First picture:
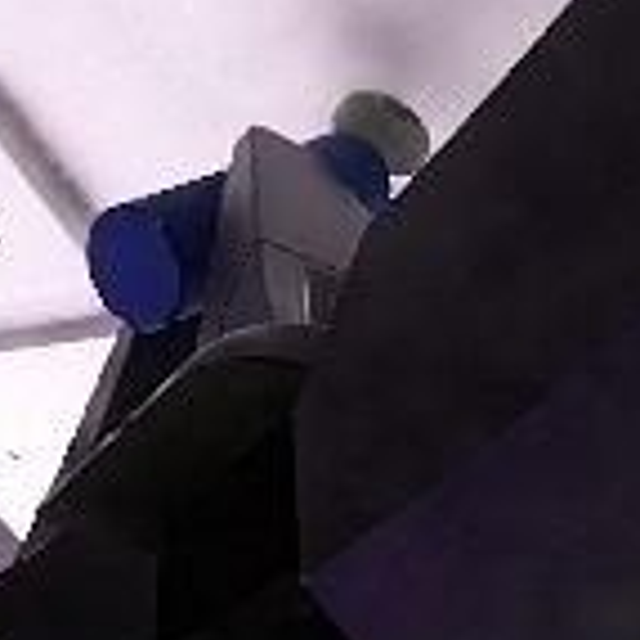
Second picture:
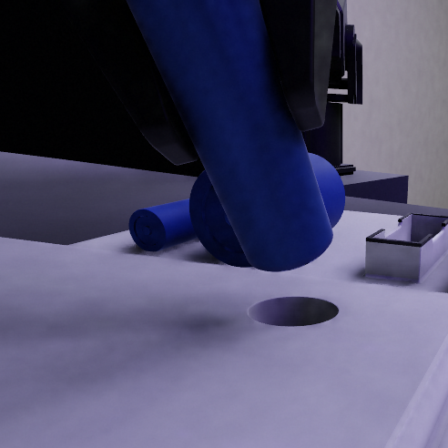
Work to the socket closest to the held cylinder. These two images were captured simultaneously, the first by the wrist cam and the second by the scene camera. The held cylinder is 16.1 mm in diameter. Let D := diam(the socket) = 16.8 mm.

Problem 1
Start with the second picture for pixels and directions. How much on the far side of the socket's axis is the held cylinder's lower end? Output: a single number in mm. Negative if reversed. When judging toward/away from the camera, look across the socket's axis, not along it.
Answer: 0
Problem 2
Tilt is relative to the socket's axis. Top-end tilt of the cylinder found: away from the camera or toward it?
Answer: The top end is tilted 20° toward the camera.
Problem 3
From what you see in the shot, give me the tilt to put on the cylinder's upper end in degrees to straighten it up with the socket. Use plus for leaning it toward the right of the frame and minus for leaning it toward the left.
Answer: 16°
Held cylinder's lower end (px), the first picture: [347, 181]
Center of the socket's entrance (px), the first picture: [380, 134]
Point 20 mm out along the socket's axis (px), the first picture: [326, 215]
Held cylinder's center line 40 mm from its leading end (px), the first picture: [180, 250]
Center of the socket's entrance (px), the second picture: [293, 309]
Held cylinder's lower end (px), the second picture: [290, 245]
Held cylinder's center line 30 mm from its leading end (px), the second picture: [223, 73]
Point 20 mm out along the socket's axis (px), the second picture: [289, 202]
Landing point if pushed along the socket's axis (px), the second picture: [293, 310]
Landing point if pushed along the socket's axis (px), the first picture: [379, 133]
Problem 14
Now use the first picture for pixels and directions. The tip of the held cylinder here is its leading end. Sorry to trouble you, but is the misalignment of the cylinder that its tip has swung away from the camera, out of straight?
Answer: Yes
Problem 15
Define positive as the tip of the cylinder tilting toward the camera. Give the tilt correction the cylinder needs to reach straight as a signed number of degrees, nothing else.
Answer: 18
